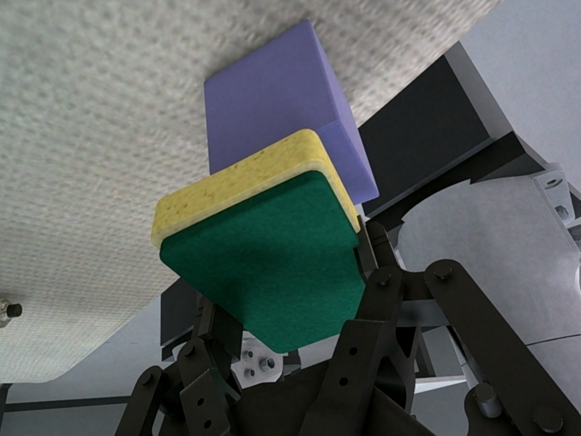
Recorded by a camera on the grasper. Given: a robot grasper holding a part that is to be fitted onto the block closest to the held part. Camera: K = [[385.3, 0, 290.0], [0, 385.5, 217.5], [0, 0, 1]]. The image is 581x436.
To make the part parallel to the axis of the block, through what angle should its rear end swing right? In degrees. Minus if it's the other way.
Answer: +1

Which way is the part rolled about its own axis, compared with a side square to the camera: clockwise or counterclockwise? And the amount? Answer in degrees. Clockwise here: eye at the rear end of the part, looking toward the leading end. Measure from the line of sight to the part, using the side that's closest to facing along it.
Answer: counterclockwise, 21°

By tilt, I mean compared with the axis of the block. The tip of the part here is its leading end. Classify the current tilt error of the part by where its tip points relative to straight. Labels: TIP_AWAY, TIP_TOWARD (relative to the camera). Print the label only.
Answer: TIP_AWAY

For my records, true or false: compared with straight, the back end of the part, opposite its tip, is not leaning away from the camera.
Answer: True

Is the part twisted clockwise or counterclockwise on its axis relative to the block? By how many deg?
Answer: clockwise, 1°

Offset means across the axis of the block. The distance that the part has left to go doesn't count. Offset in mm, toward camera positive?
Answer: 6 mm

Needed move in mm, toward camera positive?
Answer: -6 mm

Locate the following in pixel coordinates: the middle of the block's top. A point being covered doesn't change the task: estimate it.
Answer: (300, 190)

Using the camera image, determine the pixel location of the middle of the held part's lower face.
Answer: (285, 238)

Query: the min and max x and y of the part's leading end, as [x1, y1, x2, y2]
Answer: [152, 122, 386, 311]

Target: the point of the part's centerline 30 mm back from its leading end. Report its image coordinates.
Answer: (293, 290)

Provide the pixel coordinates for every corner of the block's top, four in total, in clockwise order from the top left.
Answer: (203, 182), (341, 121), (380, 197), (273, 237)

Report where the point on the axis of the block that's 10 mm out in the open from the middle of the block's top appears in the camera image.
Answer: (303, 206)

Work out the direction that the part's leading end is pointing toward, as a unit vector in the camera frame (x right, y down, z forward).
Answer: [-0.11, -0.70, 0.71]

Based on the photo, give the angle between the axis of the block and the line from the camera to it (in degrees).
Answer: 56°

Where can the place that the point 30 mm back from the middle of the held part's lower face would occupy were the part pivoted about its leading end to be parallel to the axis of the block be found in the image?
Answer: (296, 298)

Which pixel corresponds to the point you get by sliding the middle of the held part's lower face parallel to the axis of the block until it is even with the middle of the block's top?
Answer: (277, 189)
